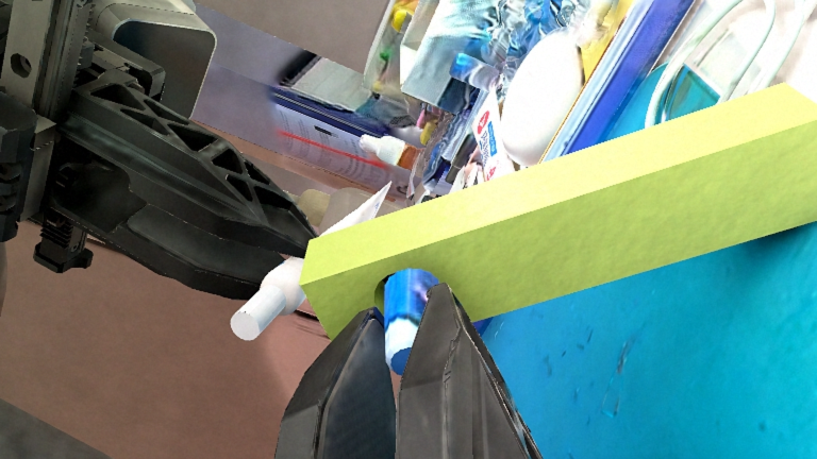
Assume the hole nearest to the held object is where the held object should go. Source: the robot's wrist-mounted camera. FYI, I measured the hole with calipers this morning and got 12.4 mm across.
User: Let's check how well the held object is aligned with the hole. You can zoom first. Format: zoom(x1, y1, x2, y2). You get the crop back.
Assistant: zoom(330, 200, 520, 390)
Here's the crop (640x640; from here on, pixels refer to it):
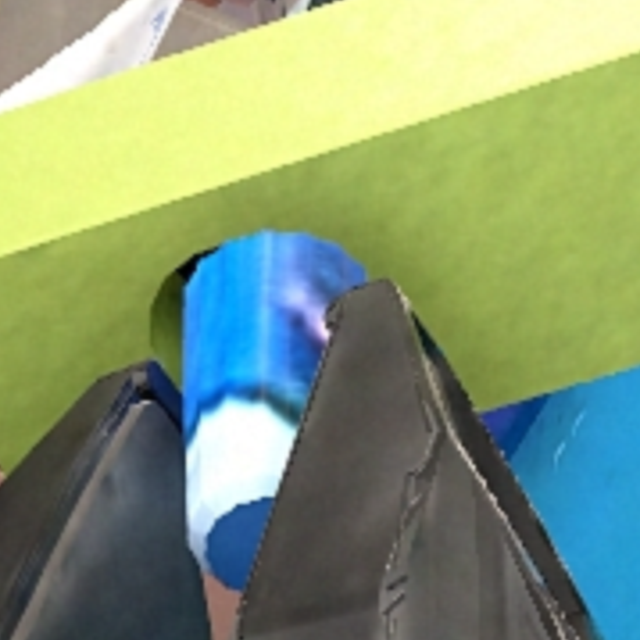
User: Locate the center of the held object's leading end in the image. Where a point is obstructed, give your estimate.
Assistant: (279, 300)
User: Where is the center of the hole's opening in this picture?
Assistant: (252, 328)
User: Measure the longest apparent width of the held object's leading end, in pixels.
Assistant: 192 px
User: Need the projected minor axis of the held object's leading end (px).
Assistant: 146 px
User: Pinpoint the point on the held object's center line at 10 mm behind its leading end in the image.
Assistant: (278, 423)
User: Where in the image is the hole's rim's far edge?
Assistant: (252, 412)
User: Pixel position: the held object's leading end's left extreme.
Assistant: (182, 300)
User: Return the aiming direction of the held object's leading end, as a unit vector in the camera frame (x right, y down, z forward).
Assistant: [0.01, -0.58, 0.82]
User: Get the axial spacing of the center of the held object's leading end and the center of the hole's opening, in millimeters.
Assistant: 5.4 mm
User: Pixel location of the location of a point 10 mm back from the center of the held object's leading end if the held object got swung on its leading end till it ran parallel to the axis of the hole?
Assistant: (280, 409)
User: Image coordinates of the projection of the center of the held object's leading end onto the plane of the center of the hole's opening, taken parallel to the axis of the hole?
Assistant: (279, 247)
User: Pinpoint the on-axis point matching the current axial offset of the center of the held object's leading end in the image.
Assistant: (252, 382)
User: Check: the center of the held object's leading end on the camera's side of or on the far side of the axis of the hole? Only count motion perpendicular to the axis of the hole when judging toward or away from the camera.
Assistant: camera's side
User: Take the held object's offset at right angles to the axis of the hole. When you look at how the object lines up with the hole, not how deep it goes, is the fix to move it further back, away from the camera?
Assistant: Yes
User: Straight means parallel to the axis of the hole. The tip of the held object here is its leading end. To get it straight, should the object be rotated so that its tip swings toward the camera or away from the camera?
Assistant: Away from the camera
